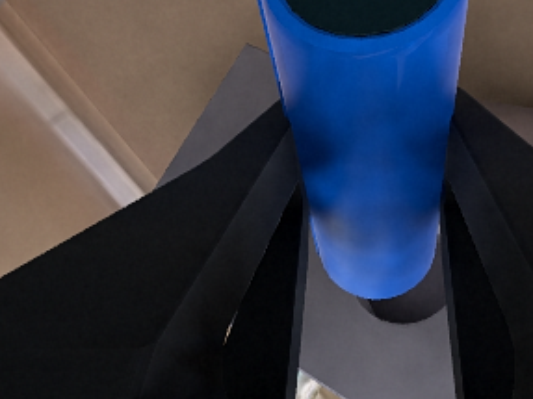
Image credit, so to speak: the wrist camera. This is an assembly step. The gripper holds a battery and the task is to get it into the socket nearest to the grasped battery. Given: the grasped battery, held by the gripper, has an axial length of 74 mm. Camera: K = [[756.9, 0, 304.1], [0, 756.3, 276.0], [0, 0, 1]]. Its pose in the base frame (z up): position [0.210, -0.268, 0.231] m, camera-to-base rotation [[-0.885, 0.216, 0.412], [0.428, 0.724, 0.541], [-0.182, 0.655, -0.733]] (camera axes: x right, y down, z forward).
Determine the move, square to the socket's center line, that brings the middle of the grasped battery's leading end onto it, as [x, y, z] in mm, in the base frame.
[0.5, -2.9, -4.0]

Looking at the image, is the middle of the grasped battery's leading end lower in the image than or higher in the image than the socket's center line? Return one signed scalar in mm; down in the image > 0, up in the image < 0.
+4.8

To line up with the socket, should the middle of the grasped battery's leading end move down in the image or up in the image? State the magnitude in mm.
up, 4.8 mm

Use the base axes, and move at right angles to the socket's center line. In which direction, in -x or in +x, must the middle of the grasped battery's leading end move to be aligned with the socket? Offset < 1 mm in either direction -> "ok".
ok

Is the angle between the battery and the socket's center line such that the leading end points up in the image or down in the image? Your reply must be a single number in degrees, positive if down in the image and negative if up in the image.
+6.1

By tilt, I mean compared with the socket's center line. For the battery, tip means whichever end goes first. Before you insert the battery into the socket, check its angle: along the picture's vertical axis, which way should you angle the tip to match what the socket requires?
Up

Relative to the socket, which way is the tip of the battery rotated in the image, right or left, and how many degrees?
Left, 12.0 degrees

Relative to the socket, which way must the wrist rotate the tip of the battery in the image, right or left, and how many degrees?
Right, 12.0 degrees

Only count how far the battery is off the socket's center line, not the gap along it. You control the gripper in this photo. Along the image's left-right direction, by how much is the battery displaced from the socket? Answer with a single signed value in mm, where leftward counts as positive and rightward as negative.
-1.0 mm

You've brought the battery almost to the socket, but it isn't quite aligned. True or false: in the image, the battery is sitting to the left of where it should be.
False

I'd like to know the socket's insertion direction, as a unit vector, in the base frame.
[0.15, 0.81, -0.57]

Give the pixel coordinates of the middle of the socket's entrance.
(402, 269)

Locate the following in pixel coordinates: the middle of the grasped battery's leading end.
(375, 248)

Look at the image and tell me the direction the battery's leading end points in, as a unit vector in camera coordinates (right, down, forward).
[0.11, 0.36, 0.93]

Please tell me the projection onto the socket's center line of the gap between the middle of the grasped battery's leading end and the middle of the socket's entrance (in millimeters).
33.1 mm

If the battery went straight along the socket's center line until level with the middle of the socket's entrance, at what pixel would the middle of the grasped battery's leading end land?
(407, 288)

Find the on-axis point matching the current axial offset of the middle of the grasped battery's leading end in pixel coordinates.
(370, 225)

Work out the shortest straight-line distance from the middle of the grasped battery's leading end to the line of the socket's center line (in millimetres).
4.9 mm
